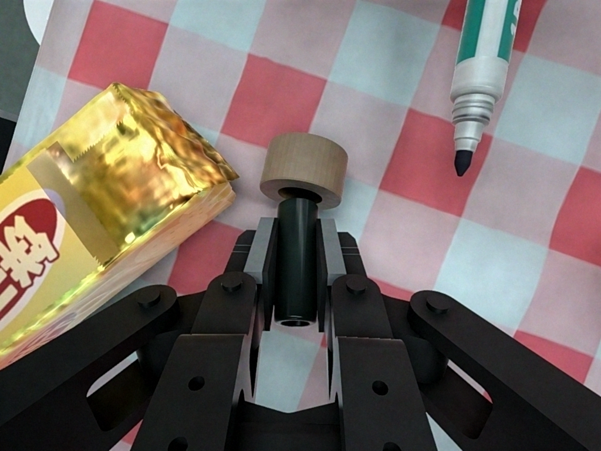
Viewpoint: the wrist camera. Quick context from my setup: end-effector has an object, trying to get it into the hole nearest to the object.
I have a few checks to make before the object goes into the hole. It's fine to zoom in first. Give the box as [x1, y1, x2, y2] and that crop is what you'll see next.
[180, 160, 410, 390]
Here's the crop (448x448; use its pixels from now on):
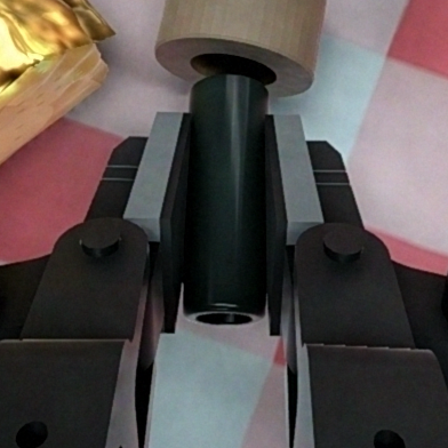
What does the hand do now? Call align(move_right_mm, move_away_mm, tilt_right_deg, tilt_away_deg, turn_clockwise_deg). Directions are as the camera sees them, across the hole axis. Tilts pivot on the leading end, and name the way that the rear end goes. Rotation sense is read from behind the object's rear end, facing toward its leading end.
align(-0.1, -0.2, -8, 15, 0)
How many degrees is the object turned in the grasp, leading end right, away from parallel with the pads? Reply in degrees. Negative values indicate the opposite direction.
-0.2
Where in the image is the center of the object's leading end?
(229,94)
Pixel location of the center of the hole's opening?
(233,71)
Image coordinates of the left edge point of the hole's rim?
(189,62)
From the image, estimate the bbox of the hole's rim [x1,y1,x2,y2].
[189, 53, 276, 86]
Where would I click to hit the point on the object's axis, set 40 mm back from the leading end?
(224,296)
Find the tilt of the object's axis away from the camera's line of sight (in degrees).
58.5 degrees
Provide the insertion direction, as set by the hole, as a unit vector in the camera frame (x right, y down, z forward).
[0.18, -0.95, 0.24]
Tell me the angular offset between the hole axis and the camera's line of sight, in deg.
70.9 degrees
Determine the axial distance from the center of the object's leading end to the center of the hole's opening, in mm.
5 mm
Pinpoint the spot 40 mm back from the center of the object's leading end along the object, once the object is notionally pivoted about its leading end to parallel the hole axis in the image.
(189,298)
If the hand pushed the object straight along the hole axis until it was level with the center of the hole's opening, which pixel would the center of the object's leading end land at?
(233,71)
